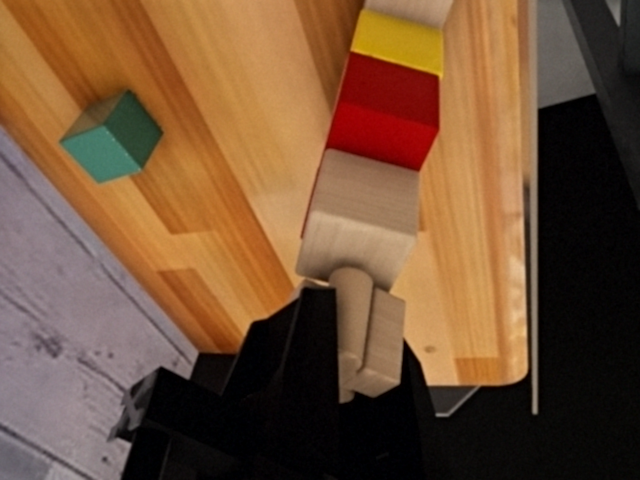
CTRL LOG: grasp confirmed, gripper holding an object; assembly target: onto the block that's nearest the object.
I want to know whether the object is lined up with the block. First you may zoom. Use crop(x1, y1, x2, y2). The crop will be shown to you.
crop(250, 180, 460, 390)
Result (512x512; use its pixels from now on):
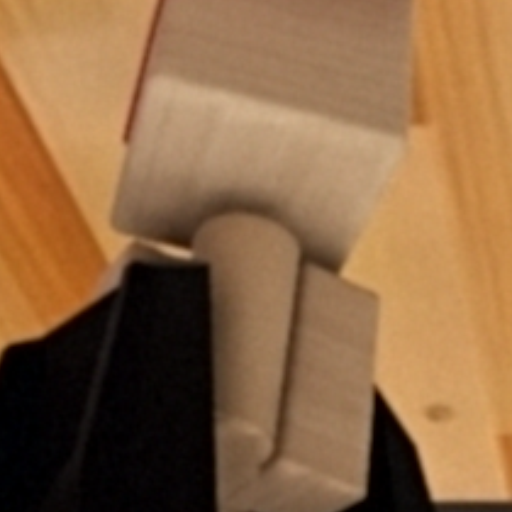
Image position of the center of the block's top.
(248, 196)
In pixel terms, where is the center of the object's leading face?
(238, 284)
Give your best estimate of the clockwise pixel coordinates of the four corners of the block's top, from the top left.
(147, 82), (411, 147), (333, 293), (106, 238)
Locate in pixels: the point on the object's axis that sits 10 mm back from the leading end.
(226, 355)
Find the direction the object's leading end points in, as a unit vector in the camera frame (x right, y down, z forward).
[0.17, -0.75, 0.63]
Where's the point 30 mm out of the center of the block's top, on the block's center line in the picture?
(215, 426)
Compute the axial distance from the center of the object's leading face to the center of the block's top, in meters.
0.0033
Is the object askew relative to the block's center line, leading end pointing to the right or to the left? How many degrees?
1° right
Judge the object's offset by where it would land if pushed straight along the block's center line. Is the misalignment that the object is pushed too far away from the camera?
Yes
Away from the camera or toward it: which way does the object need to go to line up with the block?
toward
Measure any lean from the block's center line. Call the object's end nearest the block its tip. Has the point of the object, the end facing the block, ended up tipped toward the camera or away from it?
Toward the camera
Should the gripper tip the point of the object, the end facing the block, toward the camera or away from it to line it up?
Away from it
